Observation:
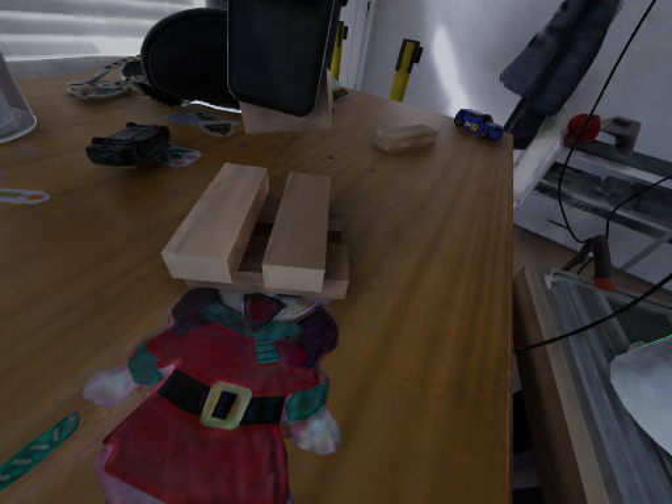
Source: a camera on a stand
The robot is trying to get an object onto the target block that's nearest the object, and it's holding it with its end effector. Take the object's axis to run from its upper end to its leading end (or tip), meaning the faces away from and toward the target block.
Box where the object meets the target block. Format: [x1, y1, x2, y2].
[110, 30, 490, 410]
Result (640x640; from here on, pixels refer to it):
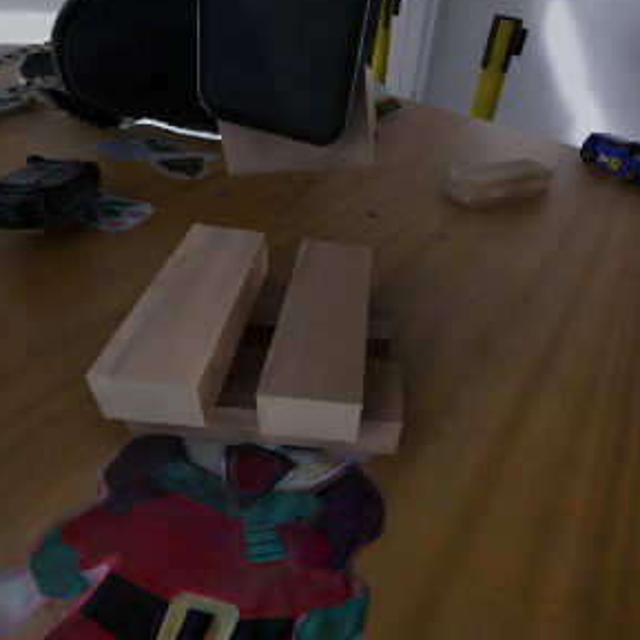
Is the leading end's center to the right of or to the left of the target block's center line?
left
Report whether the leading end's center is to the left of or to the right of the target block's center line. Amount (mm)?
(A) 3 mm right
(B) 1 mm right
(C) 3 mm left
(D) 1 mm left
C
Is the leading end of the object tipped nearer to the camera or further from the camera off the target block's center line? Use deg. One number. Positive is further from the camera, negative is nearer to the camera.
-11.4
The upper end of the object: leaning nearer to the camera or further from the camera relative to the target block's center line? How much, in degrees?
further, 11.4 deg
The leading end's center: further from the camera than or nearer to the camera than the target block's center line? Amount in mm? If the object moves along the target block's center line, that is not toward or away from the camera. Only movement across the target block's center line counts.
further, 10 mm
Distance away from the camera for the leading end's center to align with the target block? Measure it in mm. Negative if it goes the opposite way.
-10
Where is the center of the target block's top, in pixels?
(326, 304)
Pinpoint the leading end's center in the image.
(323, 144)
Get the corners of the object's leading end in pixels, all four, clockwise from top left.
(228, 175), (298, 132), (375, 128), (371, 167)
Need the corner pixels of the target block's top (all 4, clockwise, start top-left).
(302, 237), (373, 246), (363, 406), (253, 395)
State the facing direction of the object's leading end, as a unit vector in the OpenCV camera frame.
[0.05, 0.83, 0.56]
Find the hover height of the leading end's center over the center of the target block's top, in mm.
40 mm
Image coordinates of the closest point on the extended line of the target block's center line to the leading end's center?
(334, 160)
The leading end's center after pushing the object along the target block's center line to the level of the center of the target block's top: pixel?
(318, 285)
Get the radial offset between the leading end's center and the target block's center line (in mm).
10 mm
